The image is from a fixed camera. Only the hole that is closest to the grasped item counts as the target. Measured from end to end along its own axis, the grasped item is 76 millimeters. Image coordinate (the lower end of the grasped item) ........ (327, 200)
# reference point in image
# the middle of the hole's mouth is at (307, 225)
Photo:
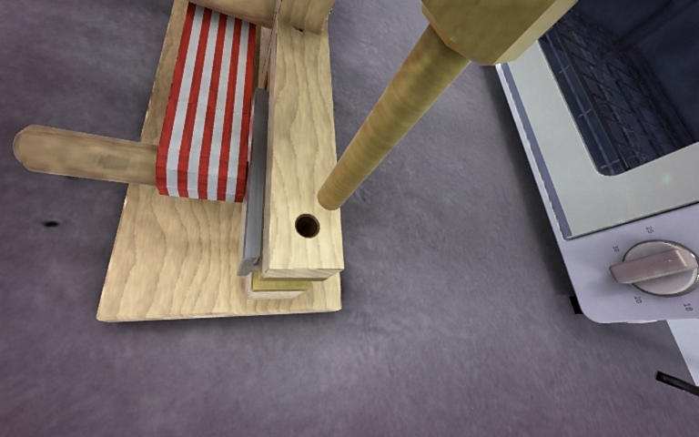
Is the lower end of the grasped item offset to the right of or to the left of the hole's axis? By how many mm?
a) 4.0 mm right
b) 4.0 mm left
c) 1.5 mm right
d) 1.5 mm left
d
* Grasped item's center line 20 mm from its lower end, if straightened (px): (368, 150)
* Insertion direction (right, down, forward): [-0.41, 0.37, 0.83]
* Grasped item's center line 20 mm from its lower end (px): (366, 150)
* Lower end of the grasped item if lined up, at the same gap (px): (334, 193)
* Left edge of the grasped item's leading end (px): (315, 198)

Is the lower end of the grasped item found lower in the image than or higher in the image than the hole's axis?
Lower

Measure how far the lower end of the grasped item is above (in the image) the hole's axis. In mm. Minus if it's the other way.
-2.3
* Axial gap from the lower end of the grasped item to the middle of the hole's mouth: 21.5 mm

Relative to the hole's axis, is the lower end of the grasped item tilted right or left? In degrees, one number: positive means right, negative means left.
1

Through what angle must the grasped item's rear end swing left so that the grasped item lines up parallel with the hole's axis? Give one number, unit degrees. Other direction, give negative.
-1
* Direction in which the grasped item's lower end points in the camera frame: [-0.39, 0.37, 0.84]
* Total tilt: 1°
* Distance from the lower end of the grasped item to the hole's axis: 2.7 mm
